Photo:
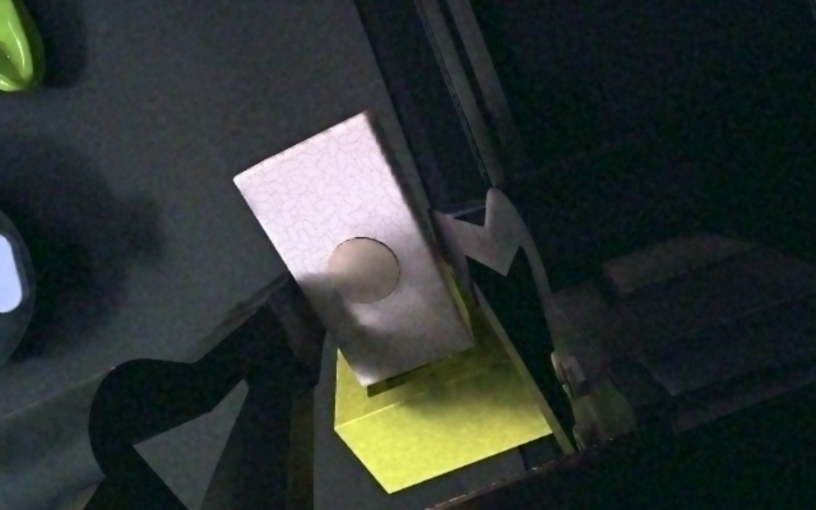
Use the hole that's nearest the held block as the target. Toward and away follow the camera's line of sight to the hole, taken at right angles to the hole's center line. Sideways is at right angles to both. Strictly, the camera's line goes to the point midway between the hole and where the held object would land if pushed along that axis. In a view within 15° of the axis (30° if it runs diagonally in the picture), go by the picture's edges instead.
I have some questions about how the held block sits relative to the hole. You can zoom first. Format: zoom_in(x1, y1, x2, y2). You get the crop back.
zoom_in(210, 120, 600, 510)
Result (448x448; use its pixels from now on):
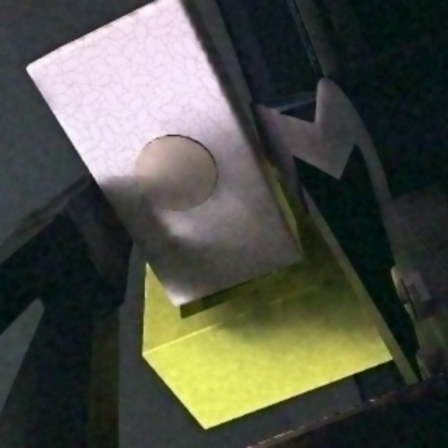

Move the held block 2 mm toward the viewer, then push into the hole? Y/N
No. That move goes the wrong way. Tilt the held block's back end 9° toward the viewer, pivoting on its leading end. Roll it 4° anticlockwise, as seen from its back end. Move the held block 2 mm away from the viewer. Then guide it straight in.

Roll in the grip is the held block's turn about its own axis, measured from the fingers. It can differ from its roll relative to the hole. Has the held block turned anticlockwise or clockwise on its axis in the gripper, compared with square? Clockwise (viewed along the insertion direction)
Clockwise

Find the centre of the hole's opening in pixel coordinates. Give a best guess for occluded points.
(239, 265)

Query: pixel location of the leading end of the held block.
(238, 262)

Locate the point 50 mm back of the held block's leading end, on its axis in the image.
(151, 101)

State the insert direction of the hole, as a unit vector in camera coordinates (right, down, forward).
[0.39, 0.78, 0.49]

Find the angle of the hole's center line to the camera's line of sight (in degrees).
48°

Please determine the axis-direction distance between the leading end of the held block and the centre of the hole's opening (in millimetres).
3 mm

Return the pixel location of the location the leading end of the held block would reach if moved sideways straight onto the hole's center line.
(234, 257)

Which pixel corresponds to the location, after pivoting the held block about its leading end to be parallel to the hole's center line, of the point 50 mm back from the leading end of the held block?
(151, 111)
